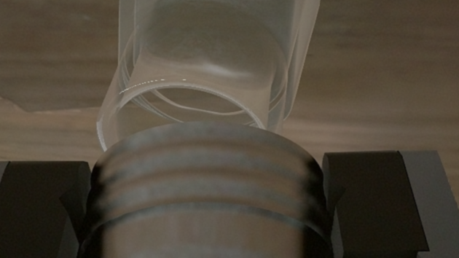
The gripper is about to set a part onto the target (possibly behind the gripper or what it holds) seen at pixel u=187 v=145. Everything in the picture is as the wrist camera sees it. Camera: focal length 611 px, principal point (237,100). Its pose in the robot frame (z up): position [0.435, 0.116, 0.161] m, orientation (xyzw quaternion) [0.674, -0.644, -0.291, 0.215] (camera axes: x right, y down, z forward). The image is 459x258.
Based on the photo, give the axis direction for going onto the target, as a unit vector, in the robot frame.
[0.00, 0.00, -1.00]
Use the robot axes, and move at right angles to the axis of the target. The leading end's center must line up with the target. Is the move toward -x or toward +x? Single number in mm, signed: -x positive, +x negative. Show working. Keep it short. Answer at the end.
Move to the right ≈ -4.6 mm, along [-0.19, -0.98, 0.00]
Move further from the camera ≈ 5.3 mm, along [-0.98, 0.19, 0.00]
x: -4.6 × -0.19 + 5.3 × -0.98 = -4.3 mm
Answer: 4.3
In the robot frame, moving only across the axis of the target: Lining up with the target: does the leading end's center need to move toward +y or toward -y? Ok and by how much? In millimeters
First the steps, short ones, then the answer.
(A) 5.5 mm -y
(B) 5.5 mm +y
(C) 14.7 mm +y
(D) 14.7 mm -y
Move to the right ≈ -4.6 mm, along [-0.19, -0.98, 0.00]
Move further from the camera ≈ 5.3 mm, along [-0.98, 0.19, 0.00]
y: -4.6 × -0.98 + 5.3 × 0.19 = 5.5 mm
Answer: B
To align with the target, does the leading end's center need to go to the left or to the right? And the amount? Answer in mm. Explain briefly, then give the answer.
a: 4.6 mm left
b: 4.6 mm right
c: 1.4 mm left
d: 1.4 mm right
Leading end at (208,191), target at (187,145)
Gap along the axis ≈ 12.6 mm
Pushed straight on, it lands at (220,129)
Its miss has a component of 28.9 px to the right
Scale that way ≈ 6.29 px/mm
Offset = 28.9 / 6.29 = 4.6 mm
Answer: a
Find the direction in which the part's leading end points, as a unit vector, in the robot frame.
[0.15, 0.12, -0.98]
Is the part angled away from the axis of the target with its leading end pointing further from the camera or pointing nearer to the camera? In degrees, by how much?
7 degrees nearer
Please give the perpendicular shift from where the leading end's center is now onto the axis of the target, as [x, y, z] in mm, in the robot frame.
[-4.4, 5.5, 0.0]
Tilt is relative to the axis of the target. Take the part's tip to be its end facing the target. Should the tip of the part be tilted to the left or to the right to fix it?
The tip should be tilted to the right.
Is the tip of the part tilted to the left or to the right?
The tip is tilted to the left.
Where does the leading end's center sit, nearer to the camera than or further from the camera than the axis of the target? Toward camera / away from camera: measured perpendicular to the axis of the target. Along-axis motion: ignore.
Nearer
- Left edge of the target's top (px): (94,125)
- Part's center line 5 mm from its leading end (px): (207,223)
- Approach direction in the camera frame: [0.12, -0.66, 0.74]
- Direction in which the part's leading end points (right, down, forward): [-0.01, -0.77, 0.63]
